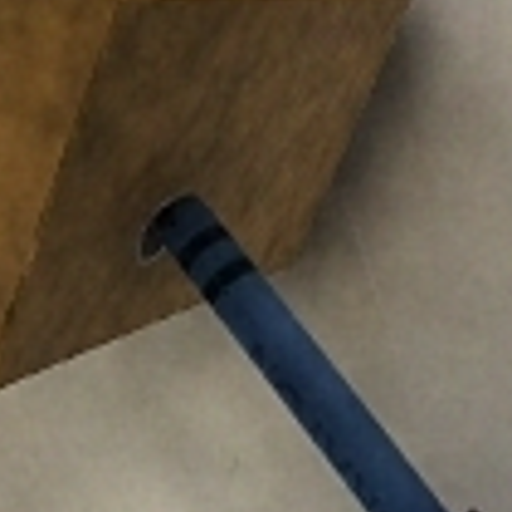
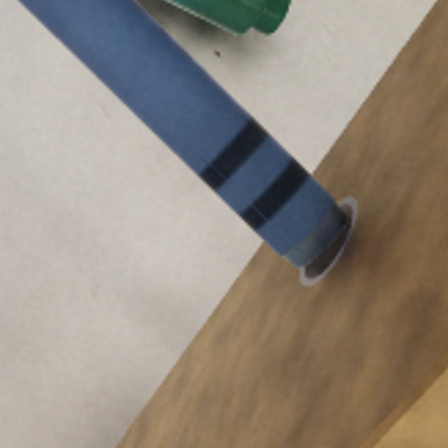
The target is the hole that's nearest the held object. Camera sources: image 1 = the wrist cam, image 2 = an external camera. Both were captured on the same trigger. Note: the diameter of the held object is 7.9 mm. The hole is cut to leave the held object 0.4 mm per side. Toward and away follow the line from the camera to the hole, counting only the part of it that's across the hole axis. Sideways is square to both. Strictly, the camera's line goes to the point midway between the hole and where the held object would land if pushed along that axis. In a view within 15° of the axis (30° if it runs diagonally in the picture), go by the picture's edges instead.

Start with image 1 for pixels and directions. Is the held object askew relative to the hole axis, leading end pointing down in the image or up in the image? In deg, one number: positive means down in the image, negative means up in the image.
-20
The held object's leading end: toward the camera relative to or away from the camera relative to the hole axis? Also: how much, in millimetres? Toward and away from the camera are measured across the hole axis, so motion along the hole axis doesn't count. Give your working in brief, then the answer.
Image 1: leading end at [175, 211], hole at [159, 230]
Image 2: leading end at [324, 244], hole at [327, 241]
Let g be the gap along the axis, d the offset away from image 1's camera, and s the offset downward in image 1
s ≈ -3.2 mm
In image 1 it looks 0.5 mm out along the axis: 0.92 g + 0.39 d = 0.5
In image 2 it looks 0.4 mm across the axis (down is positive): 0.69 d - 0.73 s = 0.4
Solving: g = 1.7 mm, d = -2.8 mm
Final answer: 2.8 mm toward
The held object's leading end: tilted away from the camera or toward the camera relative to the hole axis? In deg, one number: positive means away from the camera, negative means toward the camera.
4
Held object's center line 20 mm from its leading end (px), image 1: [263, 324]
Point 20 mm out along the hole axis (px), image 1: [282, 303]
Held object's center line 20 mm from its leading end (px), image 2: [184, 107]
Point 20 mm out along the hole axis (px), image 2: [163, 158]
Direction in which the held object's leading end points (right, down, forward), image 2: [0.73, 0.68, 0.10]
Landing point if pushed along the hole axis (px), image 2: [338, 251]
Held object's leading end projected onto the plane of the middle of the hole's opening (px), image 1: [165, 205]
